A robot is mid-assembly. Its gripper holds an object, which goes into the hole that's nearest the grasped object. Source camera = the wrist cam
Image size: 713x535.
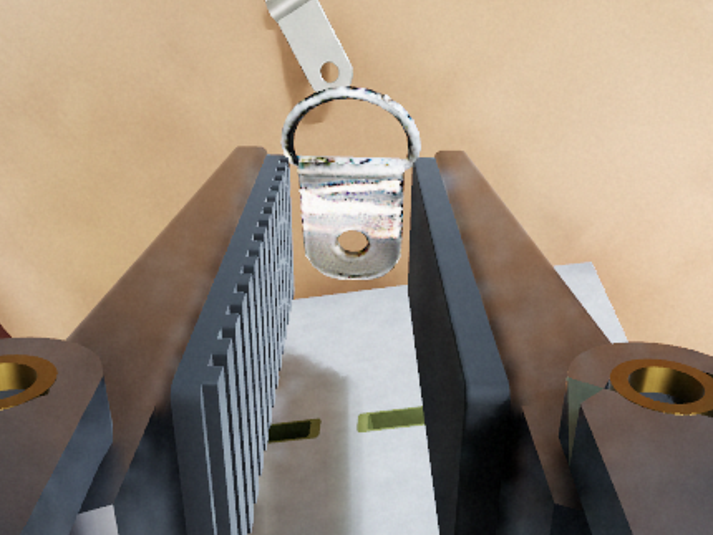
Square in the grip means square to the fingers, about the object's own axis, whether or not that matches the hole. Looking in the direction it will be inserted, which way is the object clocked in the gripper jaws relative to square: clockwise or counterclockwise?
Clockwise
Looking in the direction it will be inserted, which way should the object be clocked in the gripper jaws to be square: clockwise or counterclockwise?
Counterclockwise
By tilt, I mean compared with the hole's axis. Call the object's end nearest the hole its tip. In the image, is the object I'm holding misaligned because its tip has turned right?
No
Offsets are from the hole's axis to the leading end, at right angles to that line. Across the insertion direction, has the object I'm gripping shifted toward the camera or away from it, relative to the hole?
It has shifted away from the camera.
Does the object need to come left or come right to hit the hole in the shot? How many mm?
Right, 5.7 mm
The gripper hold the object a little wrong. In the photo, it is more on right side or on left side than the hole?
Left side
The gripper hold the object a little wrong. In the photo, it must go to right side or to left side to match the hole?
Right side
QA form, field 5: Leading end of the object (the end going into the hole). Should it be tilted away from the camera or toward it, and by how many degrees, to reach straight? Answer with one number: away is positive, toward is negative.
-13°
